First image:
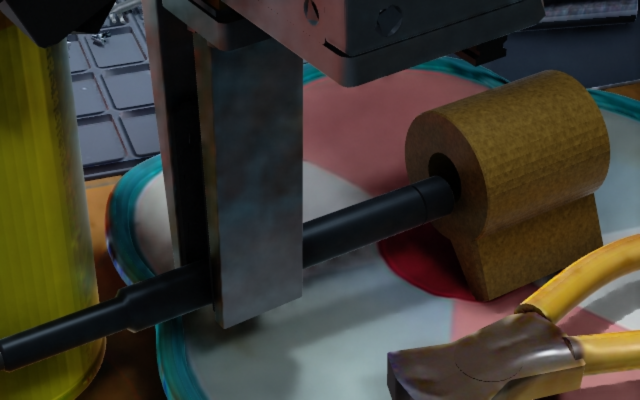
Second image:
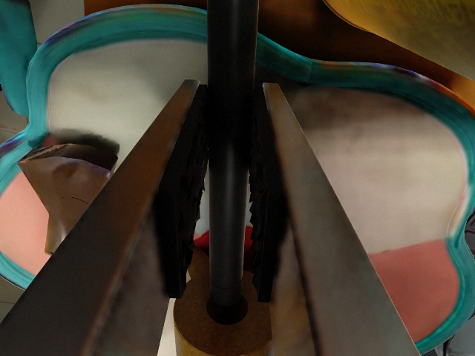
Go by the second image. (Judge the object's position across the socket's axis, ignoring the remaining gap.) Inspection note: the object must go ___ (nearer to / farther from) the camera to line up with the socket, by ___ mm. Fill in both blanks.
Nearer to, 5 mm
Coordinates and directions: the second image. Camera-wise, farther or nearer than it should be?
Farther
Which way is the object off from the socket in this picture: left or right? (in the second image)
left
